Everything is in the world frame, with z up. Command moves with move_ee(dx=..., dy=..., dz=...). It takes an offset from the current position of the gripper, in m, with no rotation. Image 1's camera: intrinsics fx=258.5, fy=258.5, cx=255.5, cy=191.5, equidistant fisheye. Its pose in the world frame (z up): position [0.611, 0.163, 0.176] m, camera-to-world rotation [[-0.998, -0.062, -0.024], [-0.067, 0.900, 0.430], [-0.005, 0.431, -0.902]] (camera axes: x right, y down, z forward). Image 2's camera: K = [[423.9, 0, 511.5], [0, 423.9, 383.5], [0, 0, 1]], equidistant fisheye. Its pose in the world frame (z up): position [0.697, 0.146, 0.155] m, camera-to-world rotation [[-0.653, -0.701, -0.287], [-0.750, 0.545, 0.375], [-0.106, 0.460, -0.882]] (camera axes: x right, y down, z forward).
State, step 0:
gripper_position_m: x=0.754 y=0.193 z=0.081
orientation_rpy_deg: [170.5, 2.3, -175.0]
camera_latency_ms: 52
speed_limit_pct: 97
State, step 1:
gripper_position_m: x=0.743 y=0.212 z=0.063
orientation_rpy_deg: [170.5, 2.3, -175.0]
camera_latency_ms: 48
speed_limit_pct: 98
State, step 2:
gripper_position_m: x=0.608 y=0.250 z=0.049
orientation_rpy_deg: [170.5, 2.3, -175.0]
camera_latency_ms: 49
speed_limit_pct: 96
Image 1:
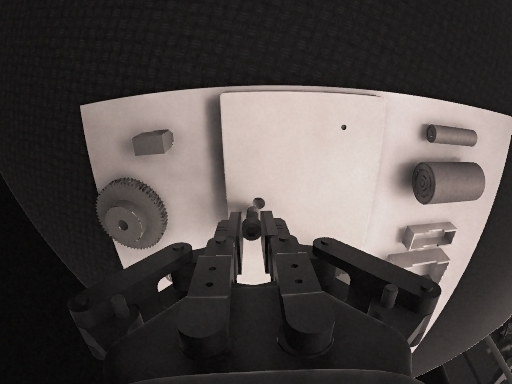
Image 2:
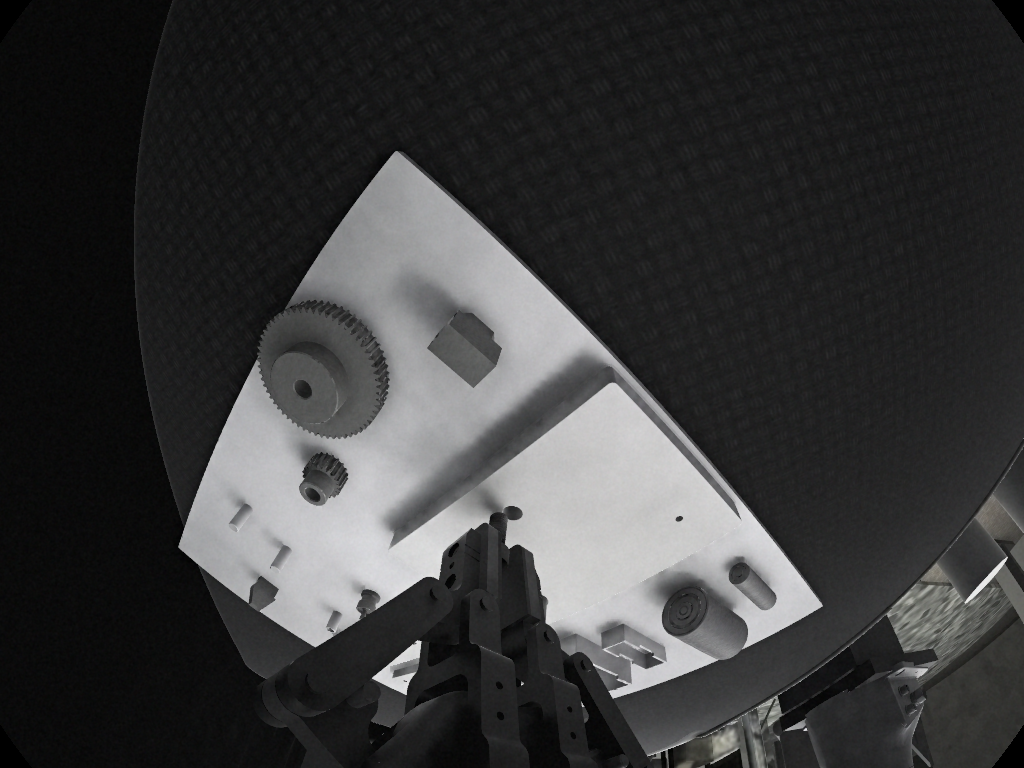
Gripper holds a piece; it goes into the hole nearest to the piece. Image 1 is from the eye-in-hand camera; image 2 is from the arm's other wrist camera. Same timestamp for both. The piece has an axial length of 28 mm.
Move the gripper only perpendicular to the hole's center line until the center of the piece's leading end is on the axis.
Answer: move_ee(dx=-0.004, dy=-0.004, dz=0.000)
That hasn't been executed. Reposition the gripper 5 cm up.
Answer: move_ee(dx=0.000, dy=0.000, dz=0.050)
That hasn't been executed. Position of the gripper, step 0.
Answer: x=0.754 y=0.193 z=0.081
